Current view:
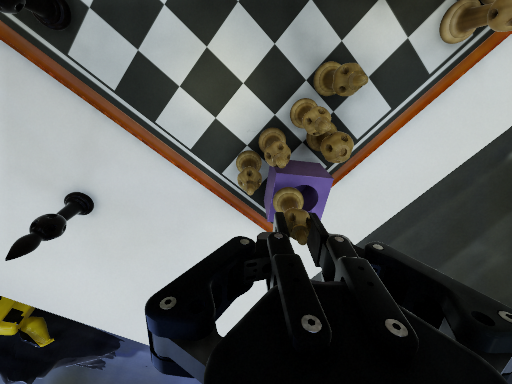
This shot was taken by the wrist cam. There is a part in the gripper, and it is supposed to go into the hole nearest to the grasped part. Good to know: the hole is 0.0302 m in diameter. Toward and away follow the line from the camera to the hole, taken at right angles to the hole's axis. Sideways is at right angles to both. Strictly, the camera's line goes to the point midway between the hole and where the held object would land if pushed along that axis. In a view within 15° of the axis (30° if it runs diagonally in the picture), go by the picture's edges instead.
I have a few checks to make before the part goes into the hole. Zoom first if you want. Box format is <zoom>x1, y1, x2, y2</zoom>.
<zoom>200, 160, 340, 300</zoom>
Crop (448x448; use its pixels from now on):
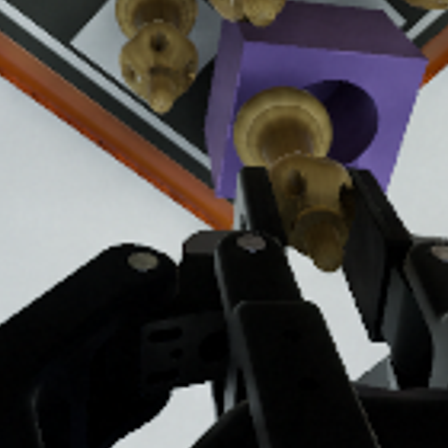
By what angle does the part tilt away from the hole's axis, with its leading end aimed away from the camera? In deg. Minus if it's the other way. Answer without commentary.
8
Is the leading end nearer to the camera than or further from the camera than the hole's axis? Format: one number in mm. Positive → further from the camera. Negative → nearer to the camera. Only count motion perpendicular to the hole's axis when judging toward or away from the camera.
-8
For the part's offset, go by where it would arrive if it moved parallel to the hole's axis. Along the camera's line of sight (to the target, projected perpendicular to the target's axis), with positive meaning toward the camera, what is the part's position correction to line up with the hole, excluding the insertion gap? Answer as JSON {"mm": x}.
{"mm": -8}
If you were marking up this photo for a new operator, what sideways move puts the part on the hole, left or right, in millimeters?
Right, 12 mm
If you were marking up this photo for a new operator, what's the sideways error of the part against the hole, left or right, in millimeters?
Left, 12 mm
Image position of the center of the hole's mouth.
(327, 126)
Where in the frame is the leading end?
(280, 129)
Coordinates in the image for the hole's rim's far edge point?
(343, 166)
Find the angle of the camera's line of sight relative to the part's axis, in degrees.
23
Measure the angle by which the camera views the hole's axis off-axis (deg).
33
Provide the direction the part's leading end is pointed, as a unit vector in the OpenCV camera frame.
[0.00, -0.34, 0.94]
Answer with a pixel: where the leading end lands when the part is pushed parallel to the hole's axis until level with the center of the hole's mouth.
(277, 120)
